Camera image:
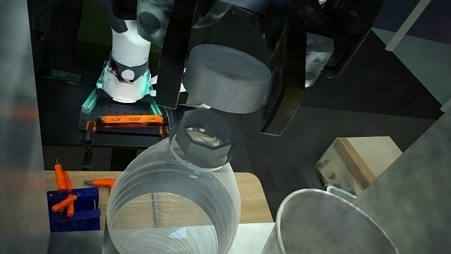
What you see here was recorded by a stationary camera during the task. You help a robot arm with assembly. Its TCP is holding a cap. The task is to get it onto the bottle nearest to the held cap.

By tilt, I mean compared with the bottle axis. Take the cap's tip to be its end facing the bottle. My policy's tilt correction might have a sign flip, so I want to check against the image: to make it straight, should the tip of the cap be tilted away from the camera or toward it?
The tip should be tilted away from the camera.
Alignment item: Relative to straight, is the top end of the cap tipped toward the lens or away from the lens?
The top end is tipped 11° away from the lens.
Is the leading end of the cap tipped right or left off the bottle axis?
right
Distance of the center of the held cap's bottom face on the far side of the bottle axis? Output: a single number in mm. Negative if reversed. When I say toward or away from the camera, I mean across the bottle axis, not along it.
-2
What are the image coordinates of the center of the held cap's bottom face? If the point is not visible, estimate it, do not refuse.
(222, 91)
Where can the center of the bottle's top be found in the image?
(208, 127)
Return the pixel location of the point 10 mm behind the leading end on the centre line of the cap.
(231, 64)
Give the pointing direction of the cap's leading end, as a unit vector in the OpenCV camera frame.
[-0.29, 0.81, 0.51]
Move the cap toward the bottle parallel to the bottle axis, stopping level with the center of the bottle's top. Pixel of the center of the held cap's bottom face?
(207, 130)
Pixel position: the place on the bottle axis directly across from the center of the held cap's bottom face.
(223, 88)
